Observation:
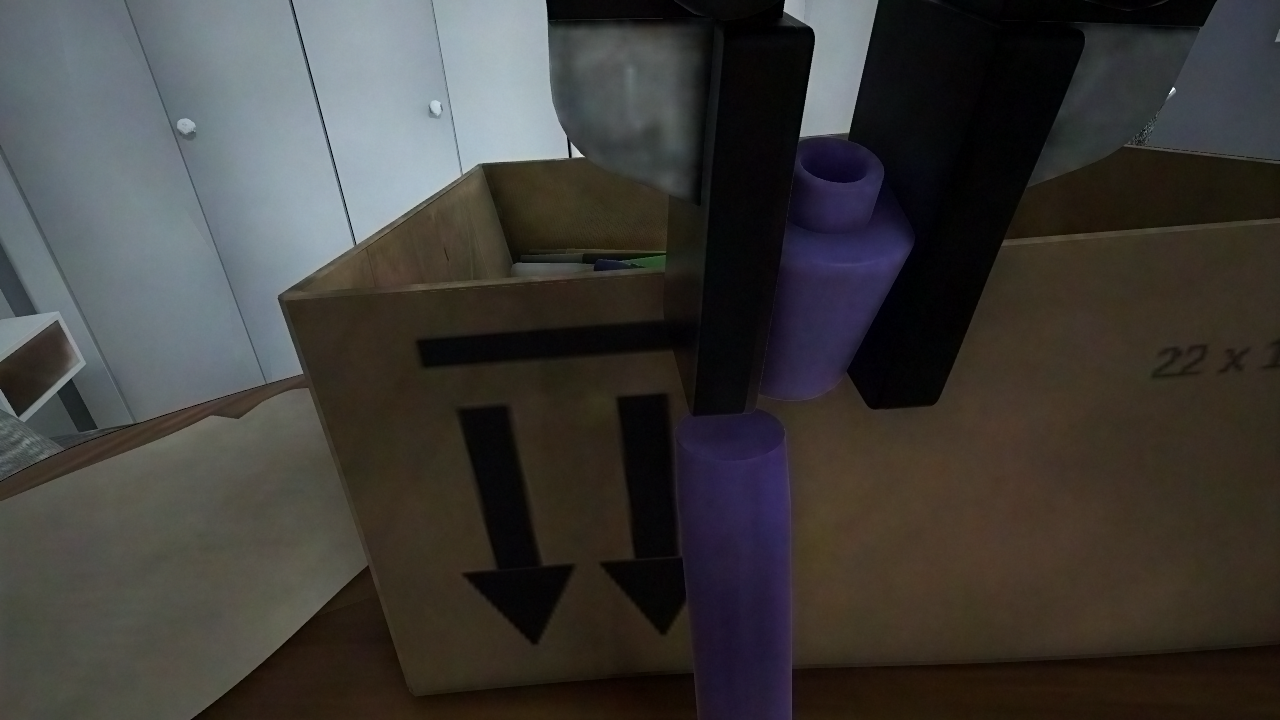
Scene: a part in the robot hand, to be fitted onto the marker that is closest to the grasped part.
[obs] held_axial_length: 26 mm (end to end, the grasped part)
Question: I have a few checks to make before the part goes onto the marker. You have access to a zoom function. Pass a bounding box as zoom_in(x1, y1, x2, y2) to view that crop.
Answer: zoom_in(600, 20, 1160, 580)
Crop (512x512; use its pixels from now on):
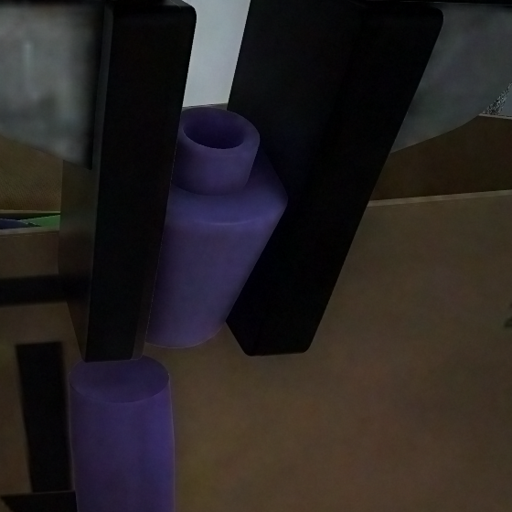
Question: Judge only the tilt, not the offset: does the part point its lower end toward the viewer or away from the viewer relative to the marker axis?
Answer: Away
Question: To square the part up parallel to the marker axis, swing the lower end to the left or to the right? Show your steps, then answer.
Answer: Lower end at (164, 302)
20 mm back along its center line: (202, 177)
If it were straight, that would be at (166, 147)
The difference has a component of 31.5 px to the right
At about 9.25 px/mm, that's 31.5 / 9.25 = 3.4 mm
Its top leans asin(3.4 / 20) = 10° that way, so its lower end points to the left
So: Right
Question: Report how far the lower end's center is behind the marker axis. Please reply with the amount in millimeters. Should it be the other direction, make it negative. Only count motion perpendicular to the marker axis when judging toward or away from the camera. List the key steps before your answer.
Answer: Lower end at (164, 302), marker at (118, 374)
Gap along the axis ≈ 15.3 mm
Pushed straight on, it lands at (163, 400)
Its miss has a component of 25.4 px toward the viewer
Scale that way ≈ 3.6 px/mm
Offset = 25.4 / 3.6 = 7.1 mm
So: -7.1
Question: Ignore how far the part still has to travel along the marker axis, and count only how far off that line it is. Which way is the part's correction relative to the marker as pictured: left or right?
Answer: Left
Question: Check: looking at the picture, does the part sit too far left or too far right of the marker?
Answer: Too far right
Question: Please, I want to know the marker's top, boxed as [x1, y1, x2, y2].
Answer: [68, 350, 169, 402]
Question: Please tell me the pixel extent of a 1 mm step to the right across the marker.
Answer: 6.5
